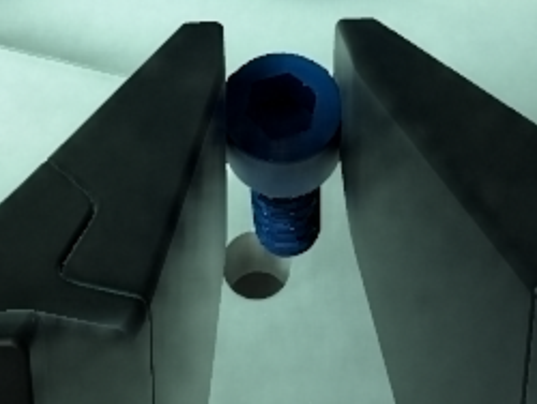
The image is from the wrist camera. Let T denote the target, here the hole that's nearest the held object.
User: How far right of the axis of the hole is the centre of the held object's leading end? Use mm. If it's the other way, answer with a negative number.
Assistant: 4.0
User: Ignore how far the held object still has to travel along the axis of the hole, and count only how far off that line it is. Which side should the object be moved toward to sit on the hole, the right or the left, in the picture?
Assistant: left
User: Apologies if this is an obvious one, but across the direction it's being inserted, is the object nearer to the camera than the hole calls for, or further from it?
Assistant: nearer
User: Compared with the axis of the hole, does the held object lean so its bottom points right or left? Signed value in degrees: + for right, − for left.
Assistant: 1.3
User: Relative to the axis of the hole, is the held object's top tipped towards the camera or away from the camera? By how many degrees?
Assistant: 0.2° towards
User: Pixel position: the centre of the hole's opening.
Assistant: (256, 263)
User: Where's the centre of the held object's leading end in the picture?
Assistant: (287, 223)
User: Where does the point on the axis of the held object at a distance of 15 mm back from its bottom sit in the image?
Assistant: (284, 164)
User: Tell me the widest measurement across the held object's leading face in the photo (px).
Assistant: 68
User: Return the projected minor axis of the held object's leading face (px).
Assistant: 65
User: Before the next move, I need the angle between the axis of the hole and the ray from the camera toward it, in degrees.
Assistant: 21.9
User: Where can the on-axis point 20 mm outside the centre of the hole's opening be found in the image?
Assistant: (253, 196)
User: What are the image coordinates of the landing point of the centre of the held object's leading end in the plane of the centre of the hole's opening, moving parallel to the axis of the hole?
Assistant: (287, 285)
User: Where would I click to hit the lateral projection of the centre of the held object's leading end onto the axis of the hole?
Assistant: (253, 200)
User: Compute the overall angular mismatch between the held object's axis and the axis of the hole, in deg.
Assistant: 1.3
